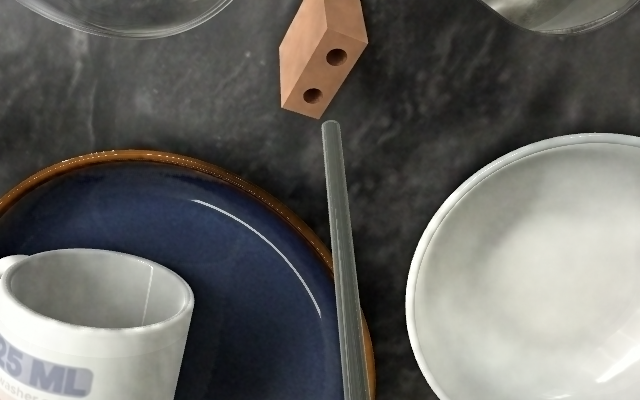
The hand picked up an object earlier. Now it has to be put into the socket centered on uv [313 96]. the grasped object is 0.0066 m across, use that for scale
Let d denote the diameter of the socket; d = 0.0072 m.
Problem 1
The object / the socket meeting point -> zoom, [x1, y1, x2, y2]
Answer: [250, 80, 370, 200]
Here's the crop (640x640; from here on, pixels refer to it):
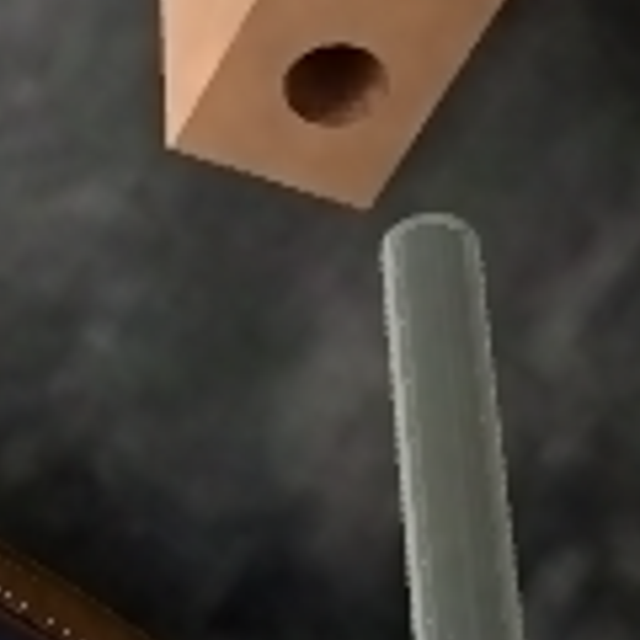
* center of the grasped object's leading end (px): [430, 249]
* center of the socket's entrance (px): [336, 86]
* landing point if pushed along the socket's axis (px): [420, 162]
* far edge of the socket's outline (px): [341, 126]
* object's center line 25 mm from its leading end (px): [457, 527]
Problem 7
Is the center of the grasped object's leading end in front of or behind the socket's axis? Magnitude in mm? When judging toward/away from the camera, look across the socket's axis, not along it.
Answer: behind, 8 mm
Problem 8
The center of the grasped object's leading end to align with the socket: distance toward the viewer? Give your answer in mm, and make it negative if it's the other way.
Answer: 8
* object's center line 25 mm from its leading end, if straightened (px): [460, 525]
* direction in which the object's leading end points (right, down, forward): [-0.06, -0.78, 0.63]
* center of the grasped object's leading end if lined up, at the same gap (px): [344, 172]
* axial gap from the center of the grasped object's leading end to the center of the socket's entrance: 9 mm
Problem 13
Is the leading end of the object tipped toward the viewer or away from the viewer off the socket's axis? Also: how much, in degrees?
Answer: 0°
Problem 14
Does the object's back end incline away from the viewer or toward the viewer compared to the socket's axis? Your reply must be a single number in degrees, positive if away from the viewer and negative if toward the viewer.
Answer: 0
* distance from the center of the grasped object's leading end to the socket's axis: 9 mm
